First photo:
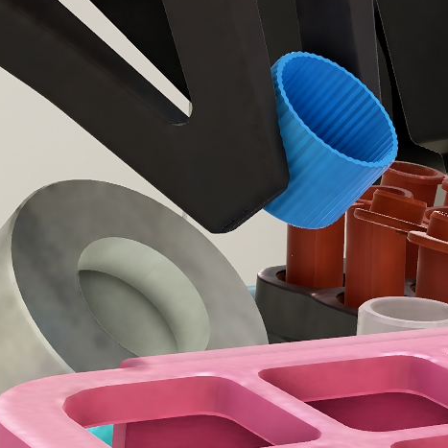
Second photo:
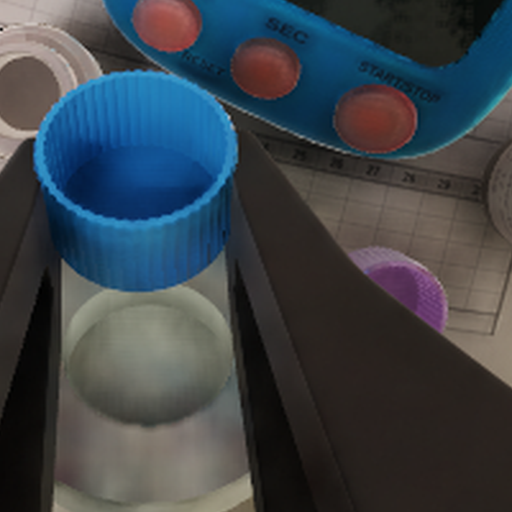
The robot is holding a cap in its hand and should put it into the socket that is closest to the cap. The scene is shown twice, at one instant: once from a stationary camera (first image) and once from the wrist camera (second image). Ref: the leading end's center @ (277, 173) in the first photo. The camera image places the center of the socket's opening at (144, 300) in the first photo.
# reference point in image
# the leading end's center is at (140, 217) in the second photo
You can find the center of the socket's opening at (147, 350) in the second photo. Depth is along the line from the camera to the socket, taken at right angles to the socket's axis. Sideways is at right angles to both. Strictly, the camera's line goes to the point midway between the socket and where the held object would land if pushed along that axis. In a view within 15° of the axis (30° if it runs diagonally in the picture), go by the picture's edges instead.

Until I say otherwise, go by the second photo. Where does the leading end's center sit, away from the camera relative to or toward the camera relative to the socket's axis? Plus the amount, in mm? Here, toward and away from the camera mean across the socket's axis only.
1.7 mm away

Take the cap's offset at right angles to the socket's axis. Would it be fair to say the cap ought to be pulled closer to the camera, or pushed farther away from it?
pulled
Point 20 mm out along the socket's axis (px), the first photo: (218, 220)
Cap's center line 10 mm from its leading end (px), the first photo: (319, 128)
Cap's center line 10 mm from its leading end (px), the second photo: (136, 167)
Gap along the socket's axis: 33.2 mm
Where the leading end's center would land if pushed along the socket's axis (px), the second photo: (145, 339)
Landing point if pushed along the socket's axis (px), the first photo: (151, 309)
